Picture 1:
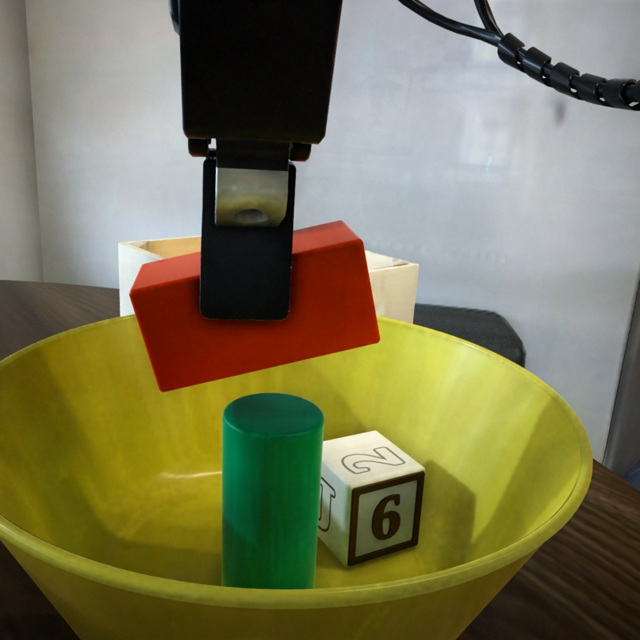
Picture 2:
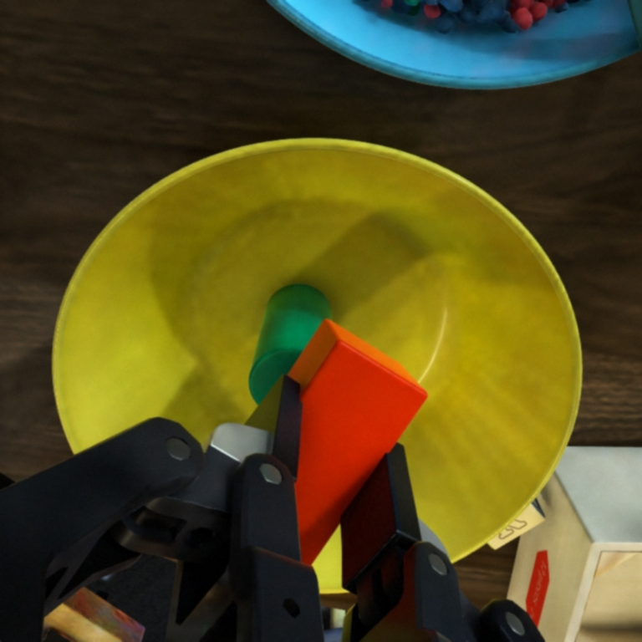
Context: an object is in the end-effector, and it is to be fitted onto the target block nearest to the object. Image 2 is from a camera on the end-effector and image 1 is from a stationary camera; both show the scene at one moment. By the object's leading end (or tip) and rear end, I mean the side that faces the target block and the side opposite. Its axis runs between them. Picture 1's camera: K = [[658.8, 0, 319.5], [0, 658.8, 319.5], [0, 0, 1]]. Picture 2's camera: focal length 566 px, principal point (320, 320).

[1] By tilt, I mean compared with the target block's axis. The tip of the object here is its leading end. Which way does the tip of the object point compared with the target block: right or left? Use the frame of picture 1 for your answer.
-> Right

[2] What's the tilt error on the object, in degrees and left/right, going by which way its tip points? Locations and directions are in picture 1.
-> 15° right

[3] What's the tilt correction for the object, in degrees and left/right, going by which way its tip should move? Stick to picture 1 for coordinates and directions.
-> 15° left

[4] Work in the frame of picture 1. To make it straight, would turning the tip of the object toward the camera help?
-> Yes

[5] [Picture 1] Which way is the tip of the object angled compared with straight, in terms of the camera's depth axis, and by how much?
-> Away from the camera, 2°

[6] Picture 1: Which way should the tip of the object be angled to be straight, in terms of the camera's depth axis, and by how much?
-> Toward the camera, 2°

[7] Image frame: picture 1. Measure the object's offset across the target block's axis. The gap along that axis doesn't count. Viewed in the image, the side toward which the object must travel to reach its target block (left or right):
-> Right

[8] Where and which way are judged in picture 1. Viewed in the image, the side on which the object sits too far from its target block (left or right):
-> Left

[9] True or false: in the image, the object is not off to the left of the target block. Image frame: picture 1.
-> False

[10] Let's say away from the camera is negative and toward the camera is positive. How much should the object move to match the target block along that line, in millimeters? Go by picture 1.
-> +7 mm

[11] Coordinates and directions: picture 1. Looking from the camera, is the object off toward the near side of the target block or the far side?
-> Far side
